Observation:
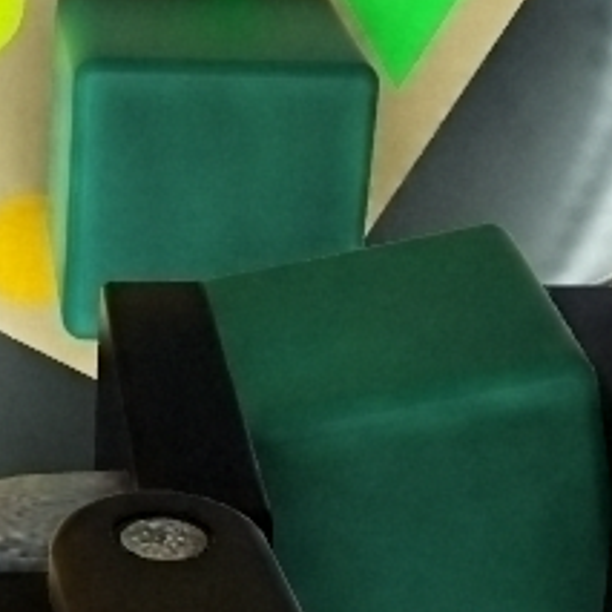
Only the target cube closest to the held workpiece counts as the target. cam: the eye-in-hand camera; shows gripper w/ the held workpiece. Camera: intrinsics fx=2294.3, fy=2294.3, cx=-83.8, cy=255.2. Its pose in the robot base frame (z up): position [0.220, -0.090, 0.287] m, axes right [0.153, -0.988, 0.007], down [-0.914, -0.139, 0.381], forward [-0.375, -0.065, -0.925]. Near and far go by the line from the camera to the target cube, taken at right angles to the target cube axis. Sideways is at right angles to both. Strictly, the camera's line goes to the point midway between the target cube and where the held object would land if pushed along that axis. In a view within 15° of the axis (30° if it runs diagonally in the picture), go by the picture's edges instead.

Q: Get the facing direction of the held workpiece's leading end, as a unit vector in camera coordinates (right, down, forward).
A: [0.01, -0.39, 0.92]

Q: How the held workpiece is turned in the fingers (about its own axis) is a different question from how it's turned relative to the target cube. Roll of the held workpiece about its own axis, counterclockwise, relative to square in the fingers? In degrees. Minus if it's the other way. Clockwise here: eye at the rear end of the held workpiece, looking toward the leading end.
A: +13

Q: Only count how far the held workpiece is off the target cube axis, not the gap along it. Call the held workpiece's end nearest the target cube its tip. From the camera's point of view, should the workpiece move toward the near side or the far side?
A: Toward the near side.

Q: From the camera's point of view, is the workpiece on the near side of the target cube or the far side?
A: The far side.

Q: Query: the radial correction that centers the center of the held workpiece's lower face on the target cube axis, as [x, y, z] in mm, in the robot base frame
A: [3.6, 7.5, 0.0]

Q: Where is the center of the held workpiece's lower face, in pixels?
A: (355, 400)

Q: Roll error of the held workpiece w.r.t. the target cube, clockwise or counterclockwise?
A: counterclockwise

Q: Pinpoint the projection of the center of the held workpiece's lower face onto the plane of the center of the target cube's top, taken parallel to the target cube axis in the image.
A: (298, 263)

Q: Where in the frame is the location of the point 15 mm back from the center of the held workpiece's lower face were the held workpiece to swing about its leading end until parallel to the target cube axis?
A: (395, 496)

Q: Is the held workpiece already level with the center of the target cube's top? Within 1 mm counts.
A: no

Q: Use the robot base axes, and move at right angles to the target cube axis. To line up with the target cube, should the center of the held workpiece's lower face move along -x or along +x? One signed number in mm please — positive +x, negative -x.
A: +3.6

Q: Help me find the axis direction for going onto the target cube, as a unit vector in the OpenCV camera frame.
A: [-0.01, -0.38, 0.92]

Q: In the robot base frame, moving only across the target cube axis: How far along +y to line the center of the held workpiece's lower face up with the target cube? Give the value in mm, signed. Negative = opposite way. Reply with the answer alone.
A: +7.5

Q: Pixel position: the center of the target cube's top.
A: (220, 212)

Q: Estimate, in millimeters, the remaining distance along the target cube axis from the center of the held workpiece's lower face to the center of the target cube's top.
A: 26.8 mm

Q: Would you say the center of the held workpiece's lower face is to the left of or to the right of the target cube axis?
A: right

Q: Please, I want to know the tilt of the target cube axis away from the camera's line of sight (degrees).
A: 23

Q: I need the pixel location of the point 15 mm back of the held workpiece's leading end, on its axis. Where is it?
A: (392, 497)

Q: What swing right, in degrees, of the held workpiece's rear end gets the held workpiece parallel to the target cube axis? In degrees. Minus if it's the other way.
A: +1

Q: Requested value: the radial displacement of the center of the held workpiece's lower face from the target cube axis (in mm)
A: 8.4
